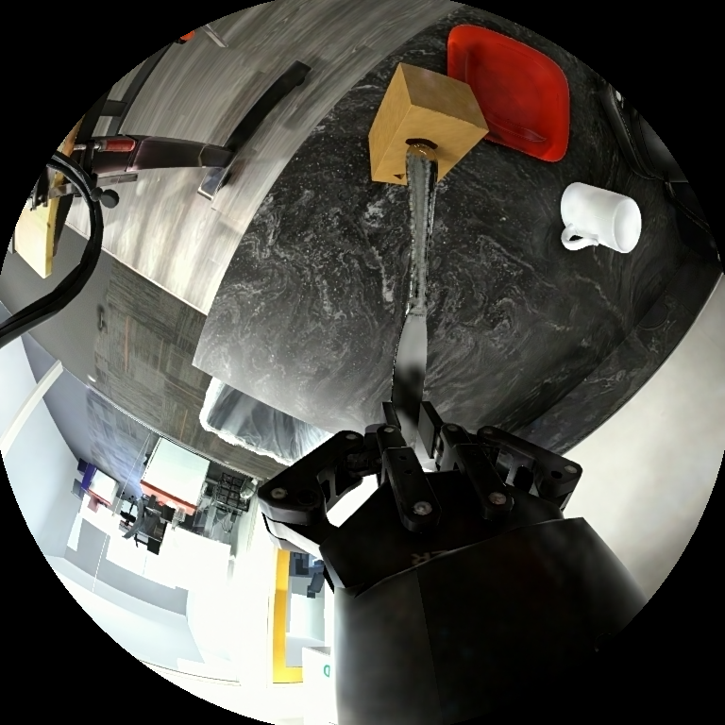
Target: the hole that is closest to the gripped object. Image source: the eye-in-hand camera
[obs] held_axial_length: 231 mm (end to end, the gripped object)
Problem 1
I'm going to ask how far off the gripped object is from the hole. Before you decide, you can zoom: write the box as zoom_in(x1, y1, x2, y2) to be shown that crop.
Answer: zoom_in(310, 120, 450, 260)
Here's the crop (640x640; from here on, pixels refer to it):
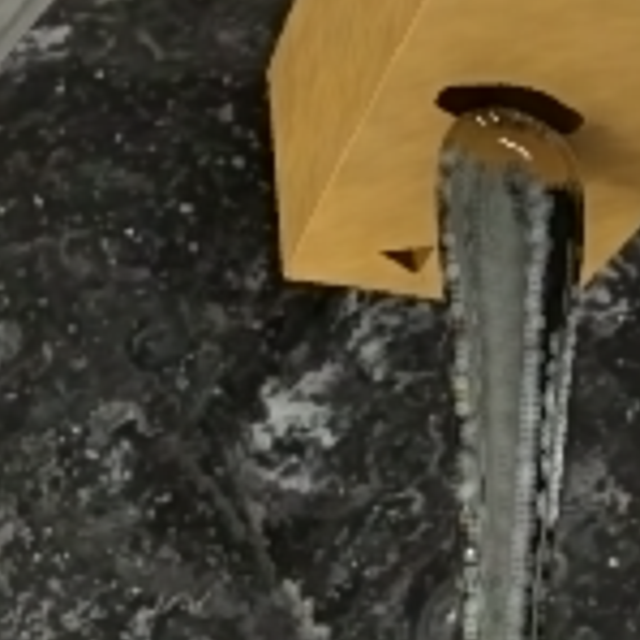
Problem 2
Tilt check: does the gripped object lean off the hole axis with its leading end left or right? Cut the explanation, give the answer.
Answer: right
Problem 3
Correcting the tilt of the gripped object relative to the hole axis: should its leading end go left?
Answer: yes
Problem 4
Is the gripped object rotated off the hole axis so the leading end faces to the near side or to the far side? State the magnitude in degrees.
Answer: 6° to the near side
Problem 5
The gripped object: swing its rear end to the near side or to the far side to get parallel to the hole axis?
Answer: near side
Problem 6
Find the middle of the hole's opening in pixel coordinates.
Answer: (510, 110)
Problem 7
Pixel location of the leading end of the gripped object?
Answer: (510, 113)
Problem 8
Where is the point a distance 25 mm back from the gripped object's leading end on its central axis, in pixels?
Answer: (511, 248)
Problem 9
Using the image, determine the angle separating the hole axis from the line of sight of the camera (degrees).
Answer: 48
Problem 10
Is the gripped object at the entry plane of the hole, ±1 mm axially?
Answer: yes
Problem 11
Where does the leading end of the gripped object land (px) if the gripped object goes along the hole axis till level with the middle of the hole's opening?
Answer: (509, 110)
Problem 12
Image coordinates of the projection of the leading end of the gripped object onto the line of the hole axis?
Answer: (511, 113)
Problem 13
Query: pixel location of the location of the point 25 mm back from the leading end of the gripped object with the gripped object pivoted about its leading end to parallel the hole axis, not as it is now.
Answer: (533, 238)
